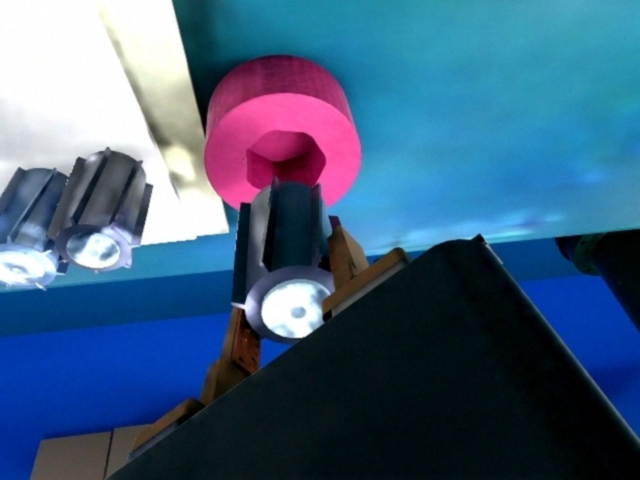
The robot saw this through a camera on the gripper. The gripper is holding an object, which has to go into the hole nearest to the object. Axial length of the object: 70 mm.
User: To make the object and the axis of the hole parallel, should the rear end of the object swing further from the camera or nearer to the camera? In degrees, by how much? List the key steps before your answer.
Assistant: If it were straight, the object would be seen about 44° from end-on
It's seen about 31° from end-on
Its rear end leans 44 - 31 = 13° nearer to the camera, so its leading end points further from the camera
Answer: further, 13°
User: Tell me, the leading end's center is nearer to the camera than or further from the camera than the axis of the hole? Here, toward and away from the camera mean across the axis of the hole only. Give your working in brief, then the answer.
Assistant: Leading end at [287, 216], hole at [284, 165]
Gap along the axis ≈ 59.2 mm
Pushed straight in, it lands at [280, 146]
Its miss has a component of 18.4 px nearer to the camera
Scale that way ≈ 1.38 px/mm
Offset = 18.4 / 1.38 = 13.3 mm
Answer: nearer
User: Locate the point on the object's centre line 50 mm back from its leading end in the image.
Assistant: [294, 279]
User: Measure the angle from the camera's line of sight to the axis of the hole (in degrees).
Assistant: 38°
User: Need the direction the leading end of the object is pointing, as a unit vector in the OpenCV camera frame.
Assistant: [-0.11, -0.55, 0.83]
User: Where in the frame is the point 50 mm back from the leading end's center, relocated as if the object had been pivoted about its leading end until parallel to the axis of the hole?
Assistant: [296, 298]
